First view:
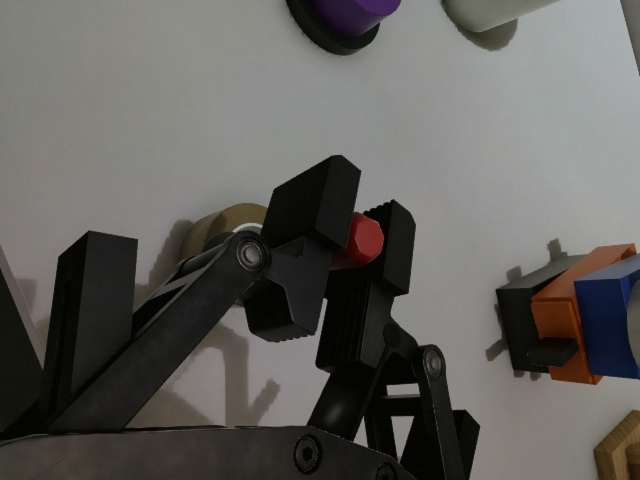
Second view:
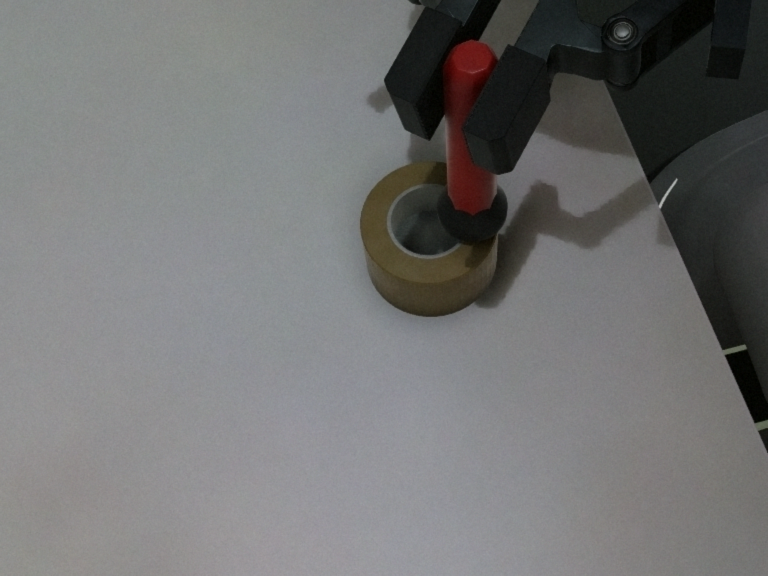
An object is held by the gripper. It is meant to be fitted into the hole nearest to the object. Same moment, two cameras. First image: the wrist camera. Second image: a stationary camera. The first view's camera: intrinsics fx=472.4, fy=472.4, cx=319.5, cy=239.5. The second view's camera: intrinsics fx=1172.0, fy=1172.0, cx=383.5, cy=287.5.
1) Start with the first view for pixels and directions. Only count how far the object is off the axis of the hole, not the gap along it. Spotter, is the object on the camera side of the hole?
Yes
